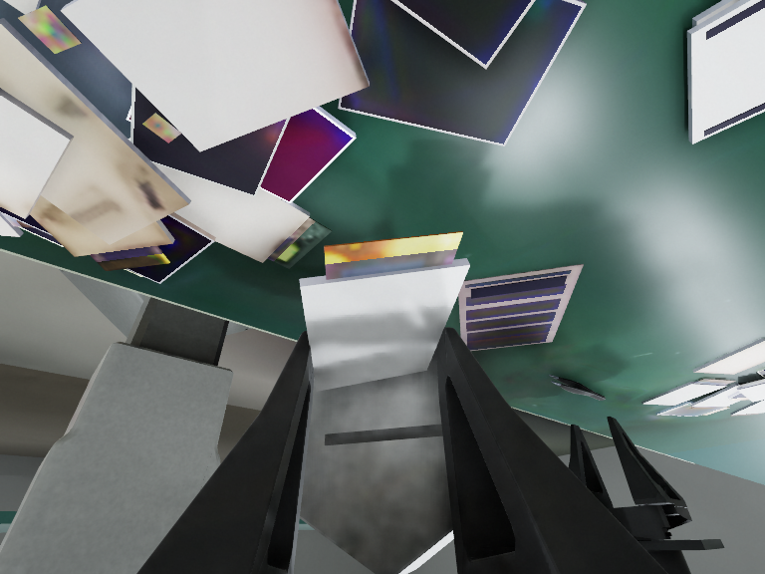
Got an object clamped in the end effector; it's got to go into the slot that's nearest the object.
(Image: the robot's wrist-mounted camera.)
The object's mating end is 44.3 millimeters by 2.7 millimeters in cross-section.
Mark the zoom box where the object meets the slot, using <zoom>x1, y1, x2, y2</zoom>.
<zoom>120, 140, 490, 510</zoom>
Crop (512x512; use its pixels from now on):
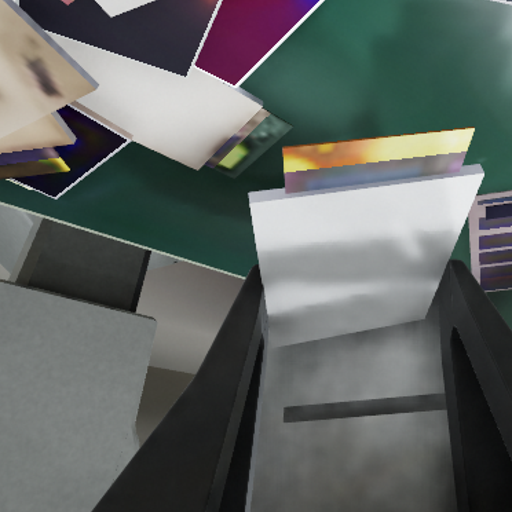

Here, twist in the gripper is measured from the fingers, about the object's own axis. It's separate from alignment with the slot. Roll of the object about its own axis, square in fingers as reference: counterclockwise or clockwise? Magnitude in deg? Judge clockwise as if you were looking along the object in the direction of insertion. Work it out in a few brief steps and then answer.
Across its leading end, its midline runs from [273, 343] to [421, 315]
Square in the fingers, that would run from [273, 328] to [424, 329]
So it's rolled about 11° counterclockwise
Final answer: Counterclockwise, 11°

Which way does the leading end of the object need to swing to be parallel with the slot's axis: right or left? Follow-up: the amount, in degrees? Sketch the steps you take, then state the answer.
Leading end at [349, 329]
50 mm back along its center line: [367, 225]
If it were straight, that would be at [290, 239]
The difference has a component of 73.1 px right
At about 4.78 px/mm, that's 73.1 / 4.78 = 15.3 mm
Its back end leans asin(15.3 / 50) = 18° that way, so its leading end points left
Final answer: Right, 18°

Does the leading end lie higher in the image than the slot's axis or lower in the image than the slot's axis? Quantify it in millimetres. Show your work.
Leading end at [349, 329], slot at [363, 408]
Gap along the axis ≈ 7.0 mm
Pushed straight in, it lands at [355, 337]
Its miss has a component of 70.9 px up in the image
Scale that way ≈ 3.58 px/mm
Offset = 70.9 / 3.58 = 19.8 mm
Final answer: Higher, 19.8 mm

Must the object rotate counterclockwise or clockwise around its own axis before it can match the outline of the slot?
Clockwise

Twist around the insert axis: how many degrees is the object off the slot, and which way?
12°, counterclockwise

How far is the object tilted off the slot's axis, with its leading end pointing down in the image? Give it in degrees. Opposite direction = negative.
3

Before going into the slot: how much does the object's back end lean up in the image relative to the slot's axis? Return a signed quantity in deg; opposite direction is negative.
3
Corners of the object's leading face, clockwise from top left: [272, 338], [419, 311], [422, 319], [274, 347]
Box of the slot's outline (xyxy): [283, 392, 449, 423]
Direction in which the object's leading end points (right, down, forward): [-0.09, 0.62, 0.78]
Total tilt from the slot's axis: 18°
